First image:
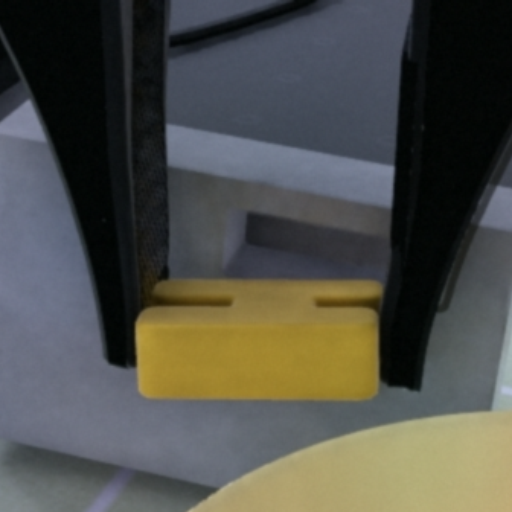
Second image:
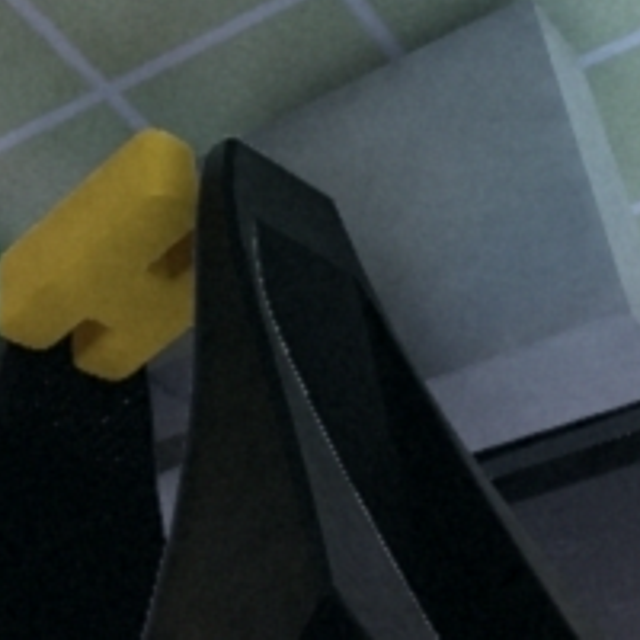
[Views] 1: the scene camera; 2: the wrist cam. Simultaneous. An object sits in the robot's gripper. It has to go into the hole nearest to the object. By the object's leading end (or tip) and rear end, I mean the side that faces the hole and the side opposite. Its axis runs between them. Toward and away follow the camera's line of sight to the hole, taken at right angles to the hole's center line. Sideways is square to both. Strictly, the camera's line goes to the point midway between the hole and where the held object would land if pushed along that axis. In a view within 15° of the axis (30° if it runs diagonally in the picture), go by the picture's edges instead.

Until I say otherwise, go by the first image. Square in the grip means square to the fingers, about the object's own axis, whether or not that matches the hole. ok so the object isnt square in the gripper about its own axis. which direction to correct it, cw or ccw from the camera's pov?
cw

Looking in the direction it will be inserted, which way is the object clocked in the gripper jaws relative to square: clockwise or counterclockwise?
Counterclockwise

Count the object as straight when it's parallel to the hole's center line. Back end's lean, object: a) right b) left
a

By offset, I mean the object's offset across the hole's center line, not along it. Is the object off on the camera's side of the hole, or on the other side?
the other side

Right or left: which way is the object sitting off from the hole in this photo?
left

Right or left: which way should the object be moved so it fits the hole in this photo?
right

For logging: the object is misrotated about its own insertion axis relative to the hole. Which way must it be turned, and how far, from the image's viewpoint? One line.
clockwise 8 degrees

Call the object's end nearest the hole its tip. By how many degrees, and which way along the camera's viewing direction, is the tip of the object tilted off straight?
11° away from the camera
